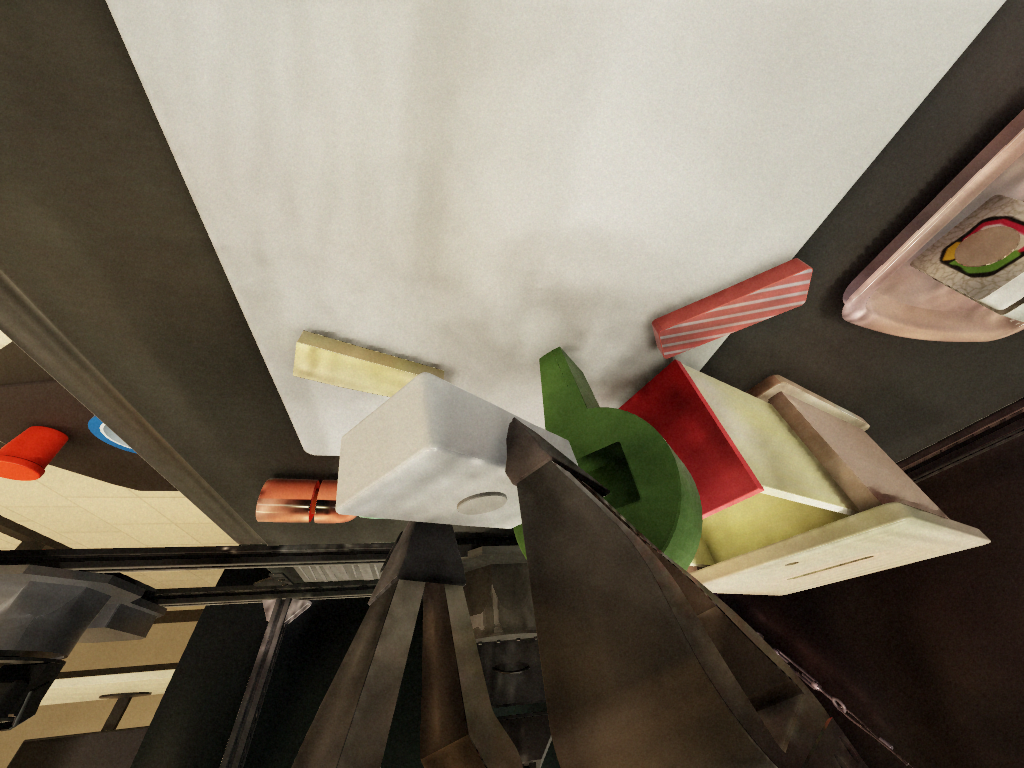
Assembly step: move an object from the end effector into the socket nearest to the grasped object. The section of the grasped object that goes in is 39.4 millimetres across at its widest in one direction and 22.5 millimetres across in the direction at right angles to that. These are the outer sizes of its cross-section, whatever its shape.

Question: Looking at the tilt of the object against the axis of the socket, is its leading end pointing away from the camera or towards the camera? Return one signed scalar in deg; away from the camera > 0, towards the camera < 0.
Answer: 7

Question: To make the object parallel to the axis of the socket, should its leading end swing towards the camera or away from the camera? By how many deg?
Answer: Towards, 7 degrees

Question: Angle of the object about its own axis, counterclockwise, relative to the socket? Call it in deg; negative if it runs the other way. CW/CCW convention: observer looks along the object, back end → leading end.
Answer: 3

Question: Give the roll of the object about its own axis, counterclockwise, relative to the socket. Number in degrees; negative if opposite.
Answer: 3

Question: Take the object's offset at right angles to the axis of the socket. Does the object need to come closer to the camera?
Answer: Yes.

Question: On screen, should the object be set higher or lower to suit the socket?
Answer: higher

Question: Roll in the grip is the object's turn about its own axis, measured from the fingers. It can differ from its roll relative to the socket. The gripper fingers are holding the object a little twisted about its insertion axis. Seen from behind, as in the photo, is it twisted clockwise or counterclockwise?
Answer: Clockwise

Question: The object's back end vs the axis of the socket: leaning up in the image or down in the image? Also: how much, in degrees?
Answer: Down, 8 degrees

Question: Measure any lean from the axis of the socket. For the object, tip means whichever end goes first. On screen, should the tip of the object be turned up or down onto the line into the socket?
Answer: down
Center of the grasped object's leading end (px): (540, 485)
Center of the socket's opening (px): (582, 487)
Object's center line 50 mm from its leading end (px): (452, 462)
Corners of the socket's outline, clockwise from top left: (536, 476), (619, 440), (641, 500), (545, 533)
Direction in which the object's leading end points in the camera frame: [0.60, 0.36, 0.72]
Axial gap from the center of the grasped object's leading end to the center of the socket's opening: 14.8 mm
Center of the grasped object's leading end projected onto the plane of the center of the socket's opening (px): (558, 495)
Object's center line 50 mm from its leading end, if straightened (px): (454, 435)
